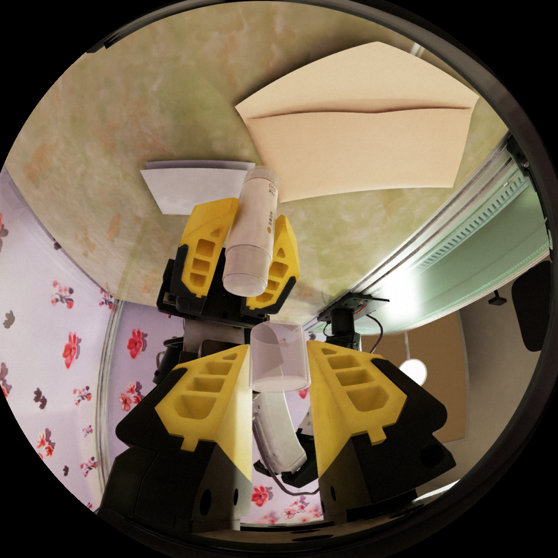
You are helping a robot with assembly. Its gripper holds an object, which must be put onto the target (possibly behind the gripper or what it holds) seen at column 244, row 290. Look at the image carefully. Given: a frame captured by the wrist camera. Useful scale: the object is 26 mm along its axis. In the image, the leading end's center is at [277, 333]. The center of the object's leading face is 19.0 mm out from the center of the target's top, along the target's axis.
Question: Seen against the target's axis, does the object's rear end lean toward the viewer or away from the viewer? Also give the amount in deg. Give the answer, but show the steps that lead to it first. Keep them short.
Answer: If it were straight, the object would be seen about 78° from end-on
It's seen about 62° from end-on
Its rear end leans 78 - 62 = 16° toward the viewer, so its leading end points away from the viewer
So: toward, 16 deg
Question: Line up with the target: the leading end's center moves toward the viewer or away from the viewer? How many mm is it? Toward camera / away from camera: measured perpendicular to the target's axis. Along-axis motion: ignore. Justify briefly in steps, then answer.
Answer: Leading end at [277, 333], target at [244, 290]
Gap along the axis ≈ 19.0 mm
Pushed straight on, it lands at [278, 296]
Its miss has a component of 3.4 px away from the viewer
Scale that way ≈ 0.79 px/mm
Offset = 3.4 / 0.79 = 4.3 mm
So: toward, 4.3 mm
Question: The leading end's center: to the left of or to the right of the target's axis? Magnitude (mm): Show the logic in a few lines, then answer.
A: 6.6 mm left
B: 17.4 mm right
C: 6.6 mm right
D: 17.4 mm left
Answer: Leading end at [277, 333], target at [244, 290]
Gap along the axis ≈ 19.0 mm
Pushed straight on, it lands at [278, 296]
Its miss has a component of 35.4 px to the right
Scale that way ≈ 2.03 px/mm
Offset = 35.4 / 2.03 = 17.4 mm
So: B
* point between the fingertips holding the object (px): [278, 351]
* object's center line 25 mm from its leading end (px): [279, 384]
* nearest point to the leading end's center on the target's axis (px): [239, 328]
